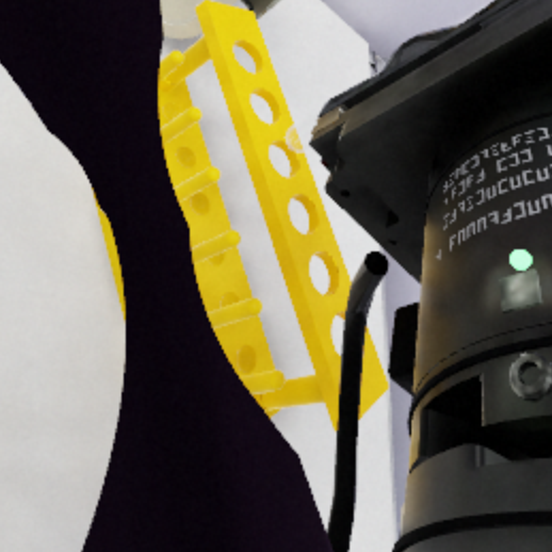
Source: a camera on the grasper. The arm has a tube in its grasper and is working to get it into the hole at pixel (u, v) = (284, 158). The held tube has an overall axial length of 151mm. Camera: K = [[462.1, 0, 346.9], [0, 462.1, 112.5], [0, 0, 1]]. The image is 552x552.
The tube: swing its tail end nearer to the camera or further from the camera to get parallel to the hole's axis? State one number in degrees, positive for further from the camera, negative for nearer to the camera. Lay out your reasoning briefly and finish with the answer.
Leading end at [290, 143]
10 mm back along its center line: [303, 135]
If it were straight, that would be at [304, 136]
The difference has a component of 0.1 px nearer to the camera
At about 1.18 px/mm, that's 0.1 / 1.18 = 0.1 mm
Its tail end leans asin(0.1 / 10) = 1° that way, so its leading end points further from the camera
Answer: 1

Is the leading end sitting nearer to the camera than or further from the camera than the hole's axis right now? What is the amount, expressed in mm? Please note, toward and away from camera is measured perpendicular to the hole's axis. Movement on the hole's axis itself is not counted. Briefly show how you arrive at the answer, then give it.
Leading end at [290, 143], hole at [284, 158]
Gap along the axis ≈ 16.7 mm
Pushed straight in, it lands at [268, 156]
Its miss has a component of 13.5 px nearer to the camera
Scale that way ≈ 1.21 px/mm
Offset = 13.5 / 1.21 = 11.2 mm
Answer: nearer, 11.2 mm
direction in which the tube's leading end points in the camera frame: [-0.74, 0.44, 0.51]
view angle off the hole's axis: 51°
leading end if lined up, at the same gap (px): [306, 146]
